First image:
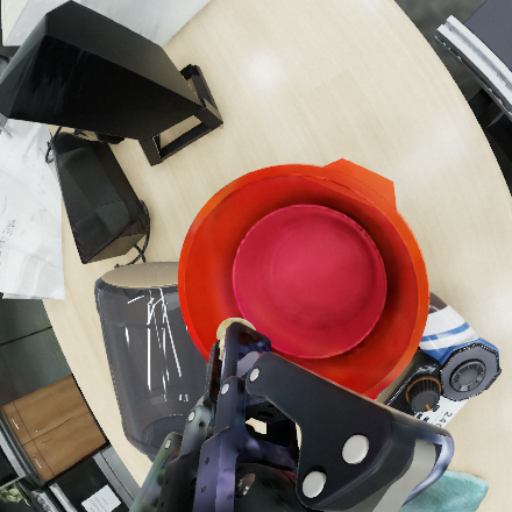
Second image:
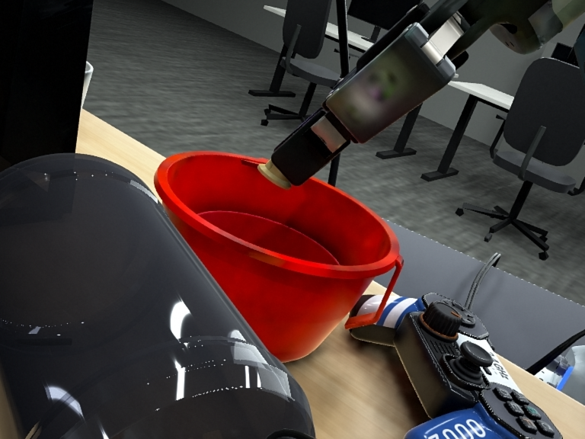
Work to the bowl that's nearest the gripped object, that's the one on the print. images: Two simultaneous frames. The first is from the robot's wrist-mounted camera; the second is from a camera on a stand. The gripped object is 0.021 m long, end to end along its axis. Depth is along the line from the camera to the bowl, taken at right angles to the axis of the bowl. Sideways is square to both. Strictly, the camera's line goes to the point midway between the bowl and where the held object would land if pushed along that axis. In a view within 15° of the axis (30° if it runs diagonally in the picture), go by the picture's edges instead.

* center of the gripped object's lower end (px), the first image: (237, 335)
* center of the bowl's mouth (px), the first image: (288, 304)
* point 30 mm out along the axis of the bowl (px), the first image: (267, 327)
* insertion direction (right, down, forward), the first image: [0.49, -0.10, 0.87]
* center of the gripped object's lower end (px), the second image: (273, 177)
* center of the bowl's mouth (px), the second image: (281, 203)
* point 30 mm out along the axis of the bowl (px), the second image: (298, 156)
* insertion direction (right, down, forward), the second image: [-0.32, 0.88, 0.36]
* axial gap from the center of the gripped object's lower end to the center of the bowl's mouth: 20.5 mm
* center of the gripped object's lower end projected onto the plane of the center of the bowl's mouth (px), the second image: (262, 211)
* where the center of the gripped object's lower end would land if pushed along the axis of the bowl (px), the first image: (253, 320)

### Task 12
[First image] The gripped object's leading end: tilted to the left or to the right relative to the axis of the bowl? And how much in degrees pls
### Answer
15° left

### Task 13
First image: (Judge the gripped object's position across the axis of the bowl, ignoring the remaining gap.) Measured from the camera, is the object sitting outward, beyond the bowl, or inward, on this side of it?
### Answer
Outward

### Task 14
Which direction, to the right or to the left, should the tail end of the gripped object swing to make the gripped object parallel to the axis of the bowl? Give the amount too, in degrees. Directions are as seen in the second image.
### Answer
15° left

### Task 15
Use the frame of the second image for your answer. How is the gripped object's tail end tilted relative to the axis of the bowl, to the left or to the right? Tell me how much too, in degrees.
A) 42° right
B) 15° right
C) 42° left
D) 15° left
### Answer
B
